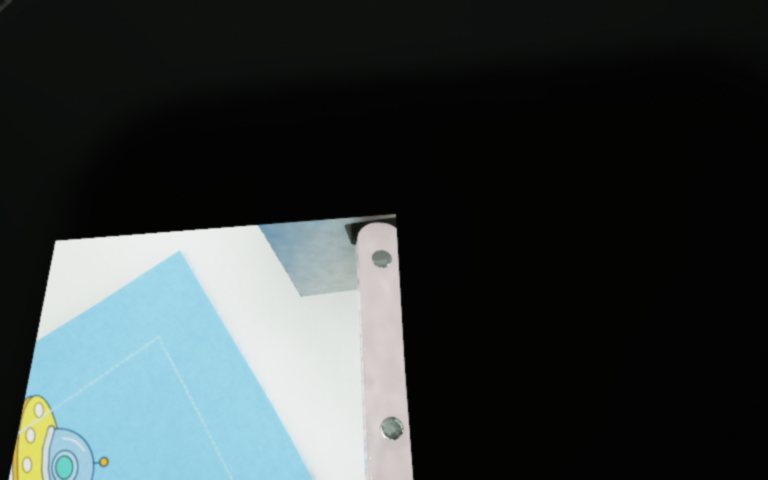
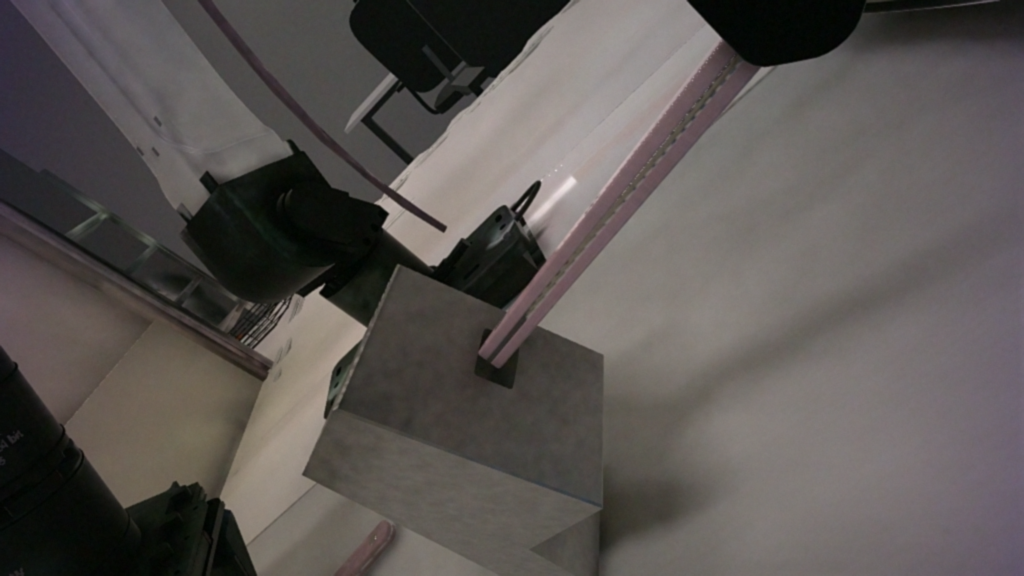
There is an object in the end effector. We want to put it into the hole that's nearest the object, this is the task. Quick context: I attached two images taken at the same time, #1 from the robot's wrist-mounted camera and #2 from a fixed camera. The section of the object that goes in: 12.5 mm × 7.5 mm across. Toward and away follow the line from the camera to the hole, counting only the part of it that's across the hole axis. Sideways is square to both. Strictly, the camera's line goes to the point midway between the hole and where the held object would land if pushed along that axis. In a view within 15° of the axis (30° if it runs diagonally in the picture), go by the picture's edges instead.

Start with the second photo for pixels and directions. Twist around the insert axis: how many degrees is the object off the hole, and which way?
16°, clockwise
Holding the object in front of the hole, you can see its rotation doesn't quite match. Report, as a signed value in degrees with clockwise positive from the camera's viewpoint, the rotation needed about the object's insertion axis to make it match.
-16 degrees
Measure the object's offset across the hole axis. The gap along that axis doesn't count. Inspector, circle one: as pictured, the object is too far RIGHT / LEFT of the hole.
Left
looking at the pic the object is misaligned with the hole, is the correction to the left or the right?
to the right
